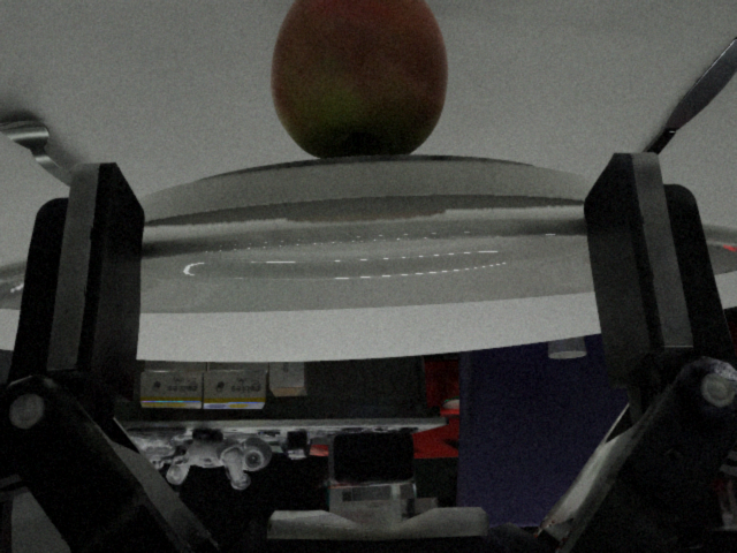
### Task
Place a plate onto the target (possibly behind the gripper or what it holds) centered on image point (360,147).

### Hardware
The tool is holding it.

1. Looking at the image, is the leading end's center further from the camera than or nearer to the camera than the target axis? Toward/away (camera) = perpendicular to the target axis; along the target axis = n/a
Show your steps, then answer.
Leading end at (363, 204), target at (360, 147)
Gap along the axis ≈ 25.7 mm
Pushed straight on, it lands at (360, 138)
Its miss has a component of 9.1 px nearer to the camera
Scale that way ≈ 1.22 px/mm
Offset = 9.1 / 1.22 = 7.5 mm
Answer: Nearer

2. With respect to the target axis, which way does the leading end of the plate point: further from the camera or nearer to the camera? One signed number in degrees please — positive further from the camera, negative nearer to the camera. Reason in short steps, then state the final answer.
Leading end at (363, 204)
30 mm back along its center line: (367, 288)
If it were straight, that would be at (367, 285)
The difference has a component of 4.5 px further from the camera
At about 0.77 px/mm, that's 4.5 / 0.77 = 5.8 mm
Its back end leans asin(5.8 / 30) = 11° that way, so its leading end points nearer to the camera
Answer: -11

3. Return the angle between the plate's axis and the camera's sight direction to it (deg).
80°

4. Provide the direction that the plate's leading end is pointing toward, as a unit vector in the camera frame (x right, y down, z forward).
[-0.05, -1.00, 0.09]

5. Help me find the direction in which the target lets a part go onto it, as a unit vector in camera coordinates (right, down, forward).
[-0.05, -0.96, 0.28]

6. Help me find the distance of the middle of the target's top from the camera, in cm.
28.6 cm
